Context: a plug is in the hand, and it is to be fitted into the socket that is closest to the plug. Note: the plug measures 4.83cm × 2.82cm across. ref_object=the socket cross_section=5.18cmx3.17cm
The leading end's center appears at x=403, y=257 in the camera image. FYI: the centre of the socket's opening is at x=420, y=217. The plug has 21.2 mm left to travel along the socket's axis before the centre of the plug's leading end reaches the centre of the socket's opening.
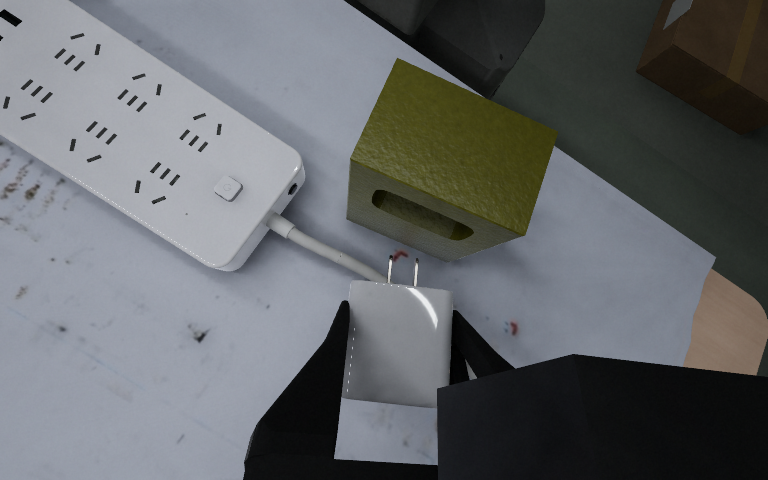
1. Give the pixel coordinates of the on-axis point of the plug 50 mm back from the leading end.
x=393, y=364
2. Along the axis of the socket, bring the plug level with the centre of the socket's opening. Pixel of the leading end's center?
x=418, y=219
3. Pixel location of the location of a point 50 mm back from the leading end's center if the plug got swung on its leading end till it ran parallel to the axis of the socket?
x=364, y=355
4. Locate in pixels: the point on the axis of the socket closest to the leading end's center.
x=404, y=255
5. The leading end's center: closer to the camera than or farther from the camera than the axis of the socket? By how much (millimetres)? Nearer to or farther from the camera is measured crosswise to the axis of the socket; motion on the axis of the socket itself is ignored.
Farther, 4 mm
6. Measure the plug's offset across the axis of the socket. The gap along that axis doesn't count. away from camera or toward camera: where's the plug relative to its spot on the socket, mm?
away from camera, 4 mm
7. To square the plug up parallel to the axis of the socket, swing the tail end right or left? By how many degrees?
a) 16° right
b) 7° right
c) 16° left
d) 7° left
c
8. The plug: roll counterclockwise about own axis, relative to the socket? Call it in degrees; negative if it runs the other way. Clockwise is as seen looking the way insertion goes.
+6
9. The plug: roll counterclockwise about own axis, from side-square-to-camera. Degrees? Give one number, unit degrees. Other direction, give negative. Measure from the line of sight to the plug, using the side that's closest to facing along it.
-5
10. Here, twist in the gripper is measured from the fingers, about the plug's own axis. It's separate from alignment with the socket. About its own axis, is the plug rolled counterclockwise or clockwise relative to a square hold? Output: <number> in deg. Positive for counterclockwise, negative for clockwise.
+8
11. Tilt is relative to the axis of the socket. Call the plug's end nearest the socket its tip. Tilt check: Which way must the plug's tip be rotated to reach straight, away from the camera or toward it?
The tip must be rotated 4° toward the camera.
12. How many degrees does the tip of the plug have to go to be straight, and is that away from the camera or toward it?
4°, toward the camera
